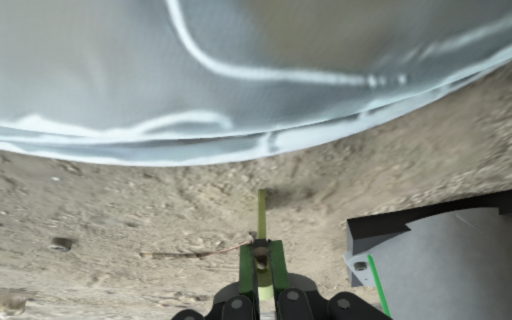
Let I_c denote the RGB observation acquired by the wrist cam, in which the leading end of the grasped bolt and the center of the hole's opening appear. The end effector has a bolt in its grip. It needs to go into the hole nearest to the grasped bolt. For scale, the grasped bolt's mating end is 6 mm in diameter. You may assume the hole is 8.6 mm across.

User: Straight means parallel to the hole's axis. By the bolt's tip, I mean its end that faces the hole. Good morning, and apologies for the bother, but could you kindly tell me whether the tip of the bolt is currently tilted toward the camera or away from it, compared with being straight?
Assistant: Toward

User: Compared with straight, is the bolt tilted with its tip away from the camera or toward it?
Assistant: It's tilted with its tip toward the camera.

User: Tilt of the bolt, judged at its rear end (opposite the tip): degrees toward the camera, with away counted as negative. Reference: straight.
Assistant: -4.5°
